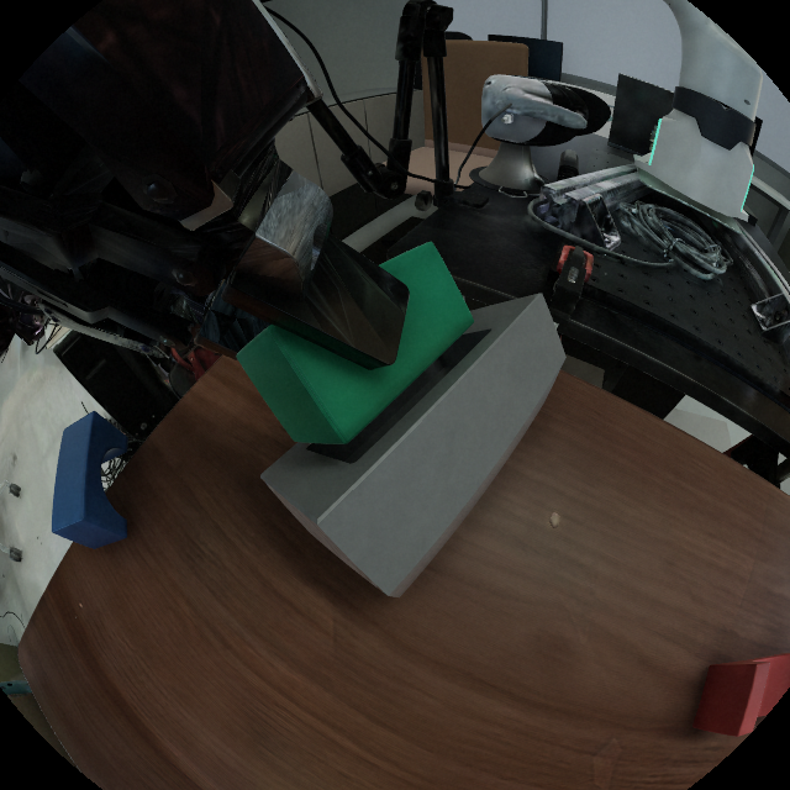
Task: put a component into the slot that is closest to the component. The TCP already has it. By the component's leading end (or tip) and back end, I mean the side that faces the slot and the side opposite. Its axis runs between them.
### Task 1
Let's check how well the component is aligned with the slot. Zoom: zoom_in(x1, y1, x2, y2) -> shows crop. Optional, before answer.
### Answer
zoom_in(280, 210, 640, 570)
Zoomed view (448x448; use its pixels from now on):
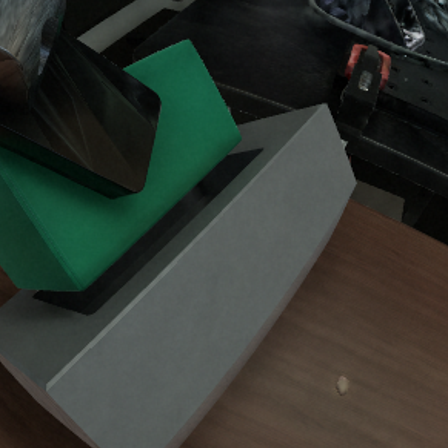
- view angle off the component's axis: 75°
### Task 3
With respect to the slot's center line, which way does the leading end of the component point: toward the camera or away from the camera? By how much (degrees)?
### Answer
toward, 1°
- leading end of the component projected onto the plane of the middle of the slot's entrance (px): [147, 223]
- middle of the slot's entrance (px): [152, 219]
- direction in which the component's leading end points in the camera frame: [0.48, 0.82, 0.31]
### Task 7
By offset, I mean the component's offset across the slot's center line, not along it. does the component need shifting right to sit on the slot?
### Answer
yes
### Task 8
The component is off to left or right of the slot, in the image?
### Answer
Left
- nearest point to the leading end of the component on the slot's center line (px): [143, 204]
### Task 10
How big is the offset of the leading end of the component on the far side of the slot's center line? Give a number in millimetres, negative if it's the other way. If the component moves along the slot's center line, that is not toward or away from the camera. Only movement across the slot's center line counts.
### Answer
-1
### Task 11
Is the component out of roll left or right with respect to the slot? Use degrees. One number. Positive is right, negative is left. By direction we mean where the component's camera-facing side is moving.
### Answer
6
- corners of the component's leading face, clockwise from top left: [17, 290], [168, 161], [245, 138], [84, 294]
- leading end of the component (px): [138, 209]
